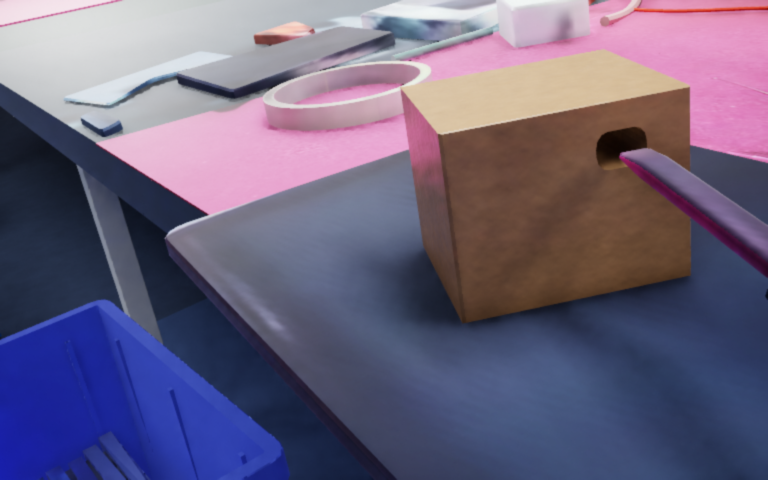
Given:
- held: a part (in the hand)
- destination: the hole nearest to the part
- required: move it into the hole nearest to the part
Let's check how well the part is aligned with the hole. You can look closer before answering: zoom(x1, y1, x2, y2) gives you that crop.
zoom(550, 70, 720, 240)
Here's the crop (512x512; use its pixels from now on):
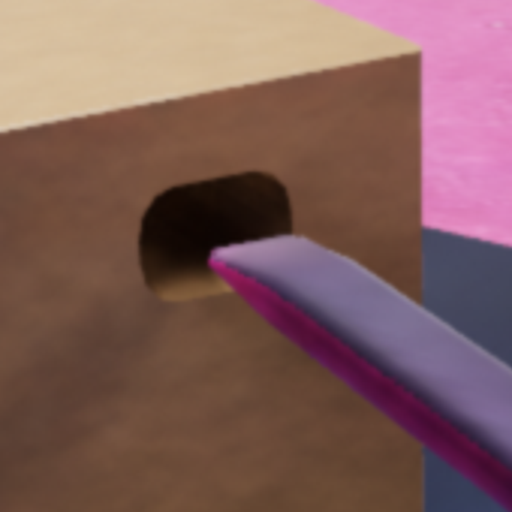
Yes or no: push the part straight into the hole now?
Yes. It's lined up and straight, so slide it straight in.
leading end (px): (249, 247)
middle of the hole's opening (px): (215, 236)
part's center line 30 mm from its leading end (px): (454, 396)
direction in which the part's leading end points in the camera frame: [-0.15, -0.40, 0.90]
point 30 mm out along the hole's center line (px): (405, 363)
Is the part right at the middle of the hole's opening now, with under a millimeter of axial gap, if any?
no
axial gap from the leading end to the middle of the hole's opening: 8.3 mm
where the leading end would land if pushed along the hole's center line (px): (203, 216)
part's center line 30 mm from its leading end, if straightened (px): (456, 382)
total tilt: 2 degrees
